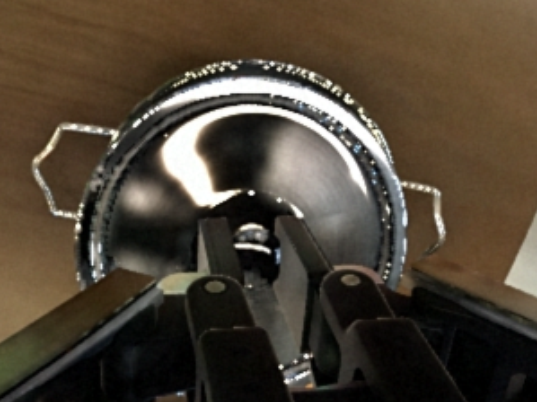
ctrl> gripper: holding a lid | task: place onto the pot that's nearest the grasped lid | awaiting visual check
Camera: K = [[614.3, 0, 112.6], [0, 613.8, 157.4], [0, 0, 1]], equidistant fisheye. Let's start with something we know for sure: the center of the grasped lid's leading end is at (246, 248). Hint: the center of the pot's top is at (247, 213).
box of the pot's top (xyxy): [96, 60, 397, 338]
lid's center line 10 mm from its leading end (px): (251, 258)
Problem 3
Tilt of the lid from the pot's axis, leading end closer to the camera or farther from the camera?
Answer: farther
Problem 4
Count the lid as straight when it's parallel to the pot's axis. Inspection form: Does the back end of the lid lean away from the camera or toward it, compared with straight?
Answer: The back end leans 12° toward the camera.
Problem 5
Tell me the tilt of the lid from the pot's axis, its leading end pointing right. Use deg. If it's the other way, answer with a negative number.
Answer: -8
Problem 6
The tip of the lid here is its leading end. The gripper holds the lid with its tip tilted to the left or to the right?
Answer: The tip is tilted to the left.
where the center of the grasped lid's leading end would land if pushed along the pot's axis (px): (243, 211)
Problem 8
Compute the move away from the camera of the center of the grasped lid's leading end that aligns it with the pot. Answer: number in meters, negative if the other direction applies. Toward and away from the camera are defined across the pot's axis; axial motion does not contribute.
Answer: 0.001
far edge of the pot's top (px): (256, 338)
